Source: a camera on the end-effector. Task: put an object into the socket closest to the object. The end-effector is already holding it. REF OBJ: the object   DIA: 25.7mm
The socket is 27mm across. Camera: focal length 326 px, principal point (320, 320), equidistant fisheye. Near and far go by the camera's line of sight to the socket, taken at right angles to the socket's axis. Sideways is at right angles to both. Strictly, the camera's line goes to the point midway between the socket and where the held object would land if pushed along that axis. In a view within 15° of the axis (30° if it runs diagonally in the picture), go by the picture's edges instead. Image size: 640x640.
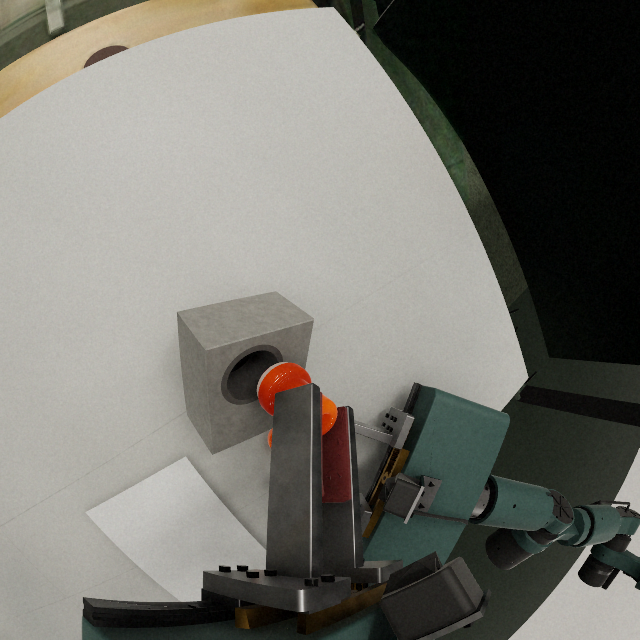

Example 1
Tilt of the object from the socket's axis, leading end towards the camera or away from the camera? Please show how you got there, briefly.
If it were straight, the object would be seen about 54° from end-on
It's seen about 44° from end-on
Its back end leans 54 - 44 = 10° towards the camera, so its leading end points away from the camera
So: Away
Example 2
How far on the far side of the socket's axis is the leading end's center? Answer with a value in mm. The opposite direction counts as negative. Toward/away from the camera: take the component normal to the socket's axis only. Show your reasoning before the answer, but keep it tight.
Leading end at (276, 382), socket at (253, 376)
Gap along the axis ≈ 3.6 mm
Pushed straight in, it lands at (272, 378)
Its miss has a component of 14.5 px away from the camera
Scale that way ≈ 1.35 px/mm
Offset = 14.5 / 1.35 = 10.7 mm
So: 10.7
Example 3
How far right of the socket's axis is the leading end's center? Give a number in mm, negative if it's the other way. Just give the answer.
5.6
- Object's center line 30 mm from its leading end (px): (315, 415)
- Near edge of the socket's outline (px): (238, 361)
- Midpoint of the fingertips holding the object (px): (316, 403)
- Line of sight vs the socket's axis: 50°
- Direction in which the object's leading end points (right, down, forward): [-0.62, -0.31, 0.72]
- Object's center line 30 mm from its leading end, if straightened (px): (317, 423)
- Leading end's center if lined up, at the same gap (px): (257, 380)
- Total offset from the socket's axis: 12.1 mm
